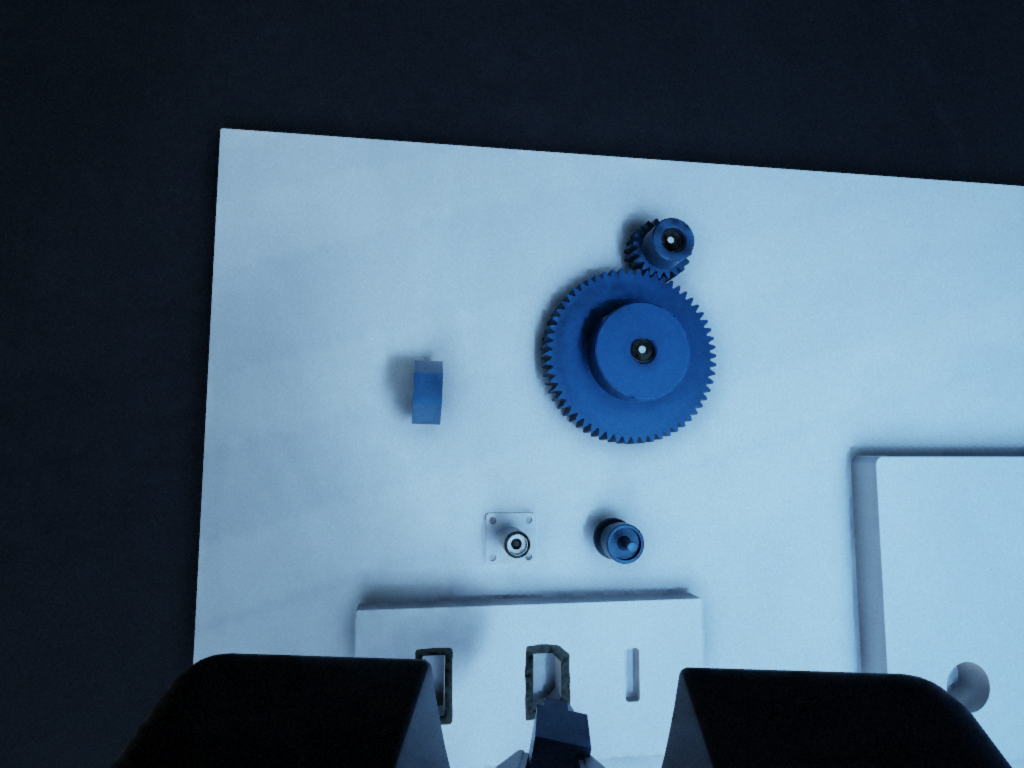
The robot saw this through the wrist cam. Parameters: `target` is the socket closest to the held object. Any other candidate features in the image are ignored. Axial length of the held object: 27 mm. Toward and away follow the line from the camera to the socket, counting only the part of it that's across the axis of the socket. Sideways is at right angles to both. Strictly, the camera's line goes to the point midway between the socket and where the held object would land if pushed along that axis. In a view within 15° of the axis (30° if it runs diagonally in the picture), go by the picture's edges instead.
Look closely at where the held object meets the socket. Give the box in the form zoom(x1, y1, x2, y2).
zoom(420, 568, 620, 768)
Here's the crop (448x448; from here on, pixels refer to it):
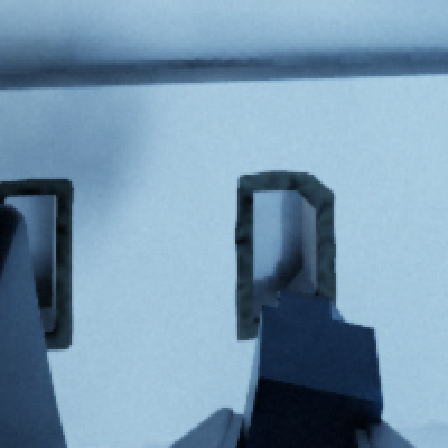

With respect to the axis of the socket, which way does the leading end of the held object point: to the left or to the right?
right

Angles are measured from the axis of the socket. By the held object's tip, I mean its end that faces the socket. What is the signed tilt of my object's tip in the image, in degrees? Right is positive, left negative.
12°

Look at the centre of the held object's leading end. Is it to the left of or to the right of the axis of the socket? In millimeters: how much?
left, 5.1 mm

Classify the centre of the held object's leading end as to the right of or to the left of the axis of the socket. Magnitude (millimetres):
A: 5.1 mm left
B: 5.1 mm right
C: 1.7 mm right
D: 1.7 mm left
A

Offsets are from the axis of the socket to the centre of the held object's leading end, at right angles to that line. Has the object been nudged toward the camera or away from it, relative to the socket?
Toward it

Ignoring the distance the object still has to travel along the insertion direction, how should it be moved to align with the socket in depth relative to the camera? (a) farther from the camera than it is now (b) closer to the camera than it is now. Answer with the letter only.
a

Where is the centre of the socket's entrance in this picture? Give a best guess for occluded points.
(286, 254)

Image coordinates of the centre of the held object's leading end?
(301, 370)

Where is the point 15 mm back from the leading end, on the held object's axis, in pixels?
(301, 439)

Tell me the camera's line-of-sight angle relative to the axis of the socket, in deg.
22°

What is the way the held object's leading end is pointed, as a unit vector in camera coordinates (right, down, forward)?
[0.07, 0.07, 1.00]

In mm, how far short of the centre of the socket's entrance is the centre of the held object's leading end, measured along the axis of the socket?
48.5 mm

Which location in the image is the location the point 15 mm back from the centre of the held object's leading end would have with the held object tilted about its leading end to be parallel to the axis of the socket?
(332, 434)

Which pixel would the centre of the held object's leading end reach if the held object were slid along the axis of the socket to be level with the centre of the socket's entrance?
(229, 224)

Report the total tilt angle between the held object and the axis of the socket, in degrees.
12°
